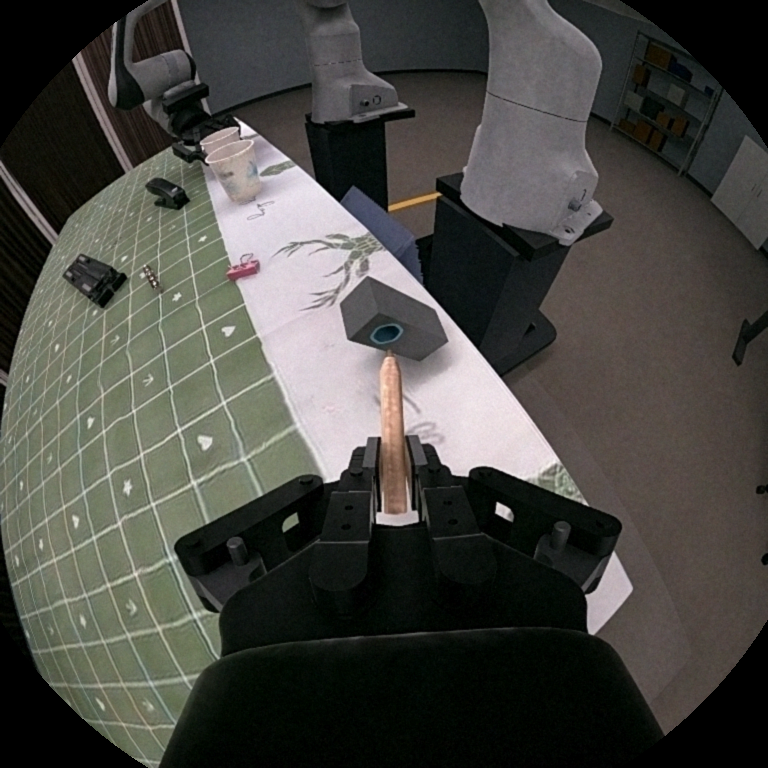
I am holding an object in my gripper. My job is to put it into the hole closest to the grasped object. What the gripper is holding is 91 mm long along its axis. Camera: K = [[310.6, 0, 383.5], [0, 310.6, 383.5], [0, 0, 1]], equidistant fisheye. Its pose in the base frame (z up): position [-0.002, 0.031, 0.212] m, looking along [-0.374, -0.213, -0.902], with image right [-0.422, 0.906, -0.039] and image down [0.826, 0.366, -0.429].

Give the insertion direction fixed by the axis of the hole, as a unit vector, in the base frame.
[-0.78, -0.63, 0.00]

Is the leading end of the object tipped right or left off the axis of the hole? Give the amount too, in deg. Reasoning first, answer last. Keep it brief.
Leading end at (389, 350)
50 mm back along its center line: (393, 437)
If it were straight, that would be at (413, 431)
The difference has a component of 21.7 px left
At about 1.92 px/mm, that's 21.7 / 1.92 = 11.3 mm
Its rear end leans asin(11.3 / 50) = 13° that way, so its leading end points right
=> 13° right

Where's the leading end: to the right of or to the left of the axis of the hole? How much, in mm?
1.3 mm left

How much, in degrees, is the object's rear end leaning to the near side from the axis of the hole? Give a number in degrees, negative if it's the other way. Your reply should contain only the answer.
-6

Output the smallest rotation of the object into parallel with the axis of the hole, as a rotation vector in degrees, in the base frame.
[4, -6, 12]

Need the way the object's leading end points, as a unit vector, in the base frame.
[-0.89, -0.44, 0.12]

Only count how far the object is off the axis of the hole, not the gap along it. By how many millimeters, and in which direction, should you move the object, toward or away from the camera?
11.4 mm away from the camera

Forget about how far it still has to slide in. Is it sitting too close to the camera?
Yes

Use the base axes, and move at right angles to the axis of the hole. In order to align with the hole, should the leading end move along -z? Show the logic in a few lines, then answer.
Move right ≈ 1.3 mm, along [-0.62, 0.77, 0.13]
Move to the far side ≈ 11.4 mm, along [-0.08, 0.10, -0.99]
z: 1.3 × 0.13 + 11.4 × -0.99 = -11.1 mm
=> yes
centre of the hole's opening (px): (386, 334)

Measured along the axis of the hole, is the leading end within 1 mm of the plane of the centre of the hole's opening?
no
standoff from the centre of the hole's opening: 19.4 mm
